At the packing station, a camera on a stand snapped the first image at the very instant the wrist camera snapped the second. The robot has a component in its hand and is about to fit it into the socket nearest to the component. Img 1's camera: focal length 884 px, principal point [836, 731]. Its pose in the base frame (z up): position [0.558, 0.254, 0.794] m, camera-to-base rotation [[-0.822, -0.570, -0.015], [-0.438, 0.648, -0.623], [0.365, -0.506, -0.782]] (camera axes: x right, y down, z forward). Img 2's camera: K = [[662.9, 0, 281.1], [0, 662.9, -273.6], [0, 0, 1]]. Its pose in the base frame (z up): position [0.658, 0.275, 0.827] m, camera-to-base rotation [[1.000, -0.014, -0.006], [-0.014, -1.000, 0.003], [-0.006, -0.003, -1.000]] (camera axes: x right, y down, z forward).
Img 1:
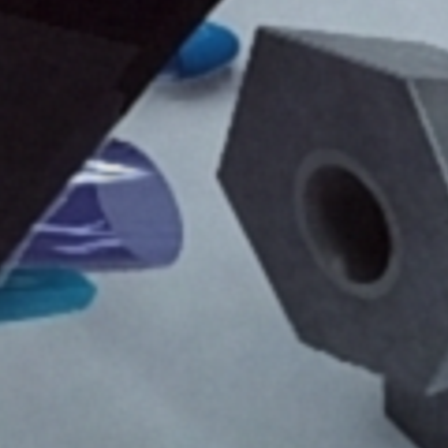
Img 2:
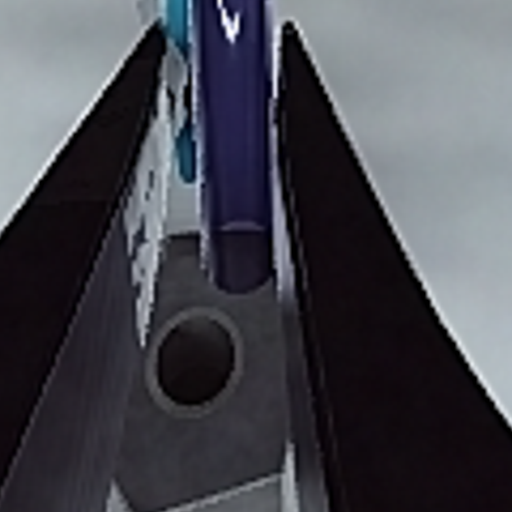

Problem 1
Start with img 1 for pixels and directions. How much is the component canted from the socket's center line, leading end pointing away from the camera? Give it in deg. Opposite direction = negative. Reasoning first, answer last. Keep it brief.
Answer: If it were straight, the component would be seen about 55° from end-on
It's seen about 53° from end-on
Its rear end leans 55 - 53 = 2° closer to the camera, so its leading end points farther from the camera
=> 2
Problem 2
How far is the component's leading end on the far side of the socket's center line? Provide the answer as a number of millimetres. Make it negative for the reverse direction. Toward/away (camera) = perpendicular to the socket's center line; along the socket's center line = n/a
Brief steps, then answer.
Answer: Img 1: leading end at [137, 206], socket at [347, 226]
Img 2: leading end at [240, 253], socket at [195, 358]
Let g be the gap along the axis, d the offset away from img 1's camera, and s the offset downward in img 1
s ≈ -3.6 mm
In img 1 it looks 19.3 mm out along the axis: 0.72 g + 0.69 d + 0.01 s = 19.3
In img 2 it looks 7.9 mm across the axis (right is positive): 0.93 d - 0.38 s = 7.9
Solving: g = 20.1 mm, d = 7.0 mm
=> 7.0
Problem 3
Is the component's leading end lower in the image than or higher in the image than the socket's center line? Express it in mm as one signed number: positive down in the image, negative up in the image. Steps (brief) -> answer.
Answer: Leading end at [137, 206], socket at [347, 226]
Gap along the axis ≈ 20.0 mm
Pushed straight in, it lands at [293, 195]
Its miss has a component of 36.0 px up in the image
Scale that way ≈ 9.9 px/mm
Offset = 36.0 / 9.9 = 3.6 mm
=> -3.6
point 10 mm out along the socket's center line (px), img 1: [278, 233]
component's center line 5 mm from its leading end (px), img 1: [89, 206]
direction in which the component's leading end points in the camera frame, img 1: [0.32, -0.47, 0.82]
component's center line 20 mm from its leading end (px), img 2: [237, 155]
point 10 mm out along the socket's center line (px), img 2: [192, 310]
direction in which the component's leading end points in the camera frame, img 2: [0.01, 0.96, 0.28]
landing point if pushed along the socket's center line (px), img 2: [244, 352]
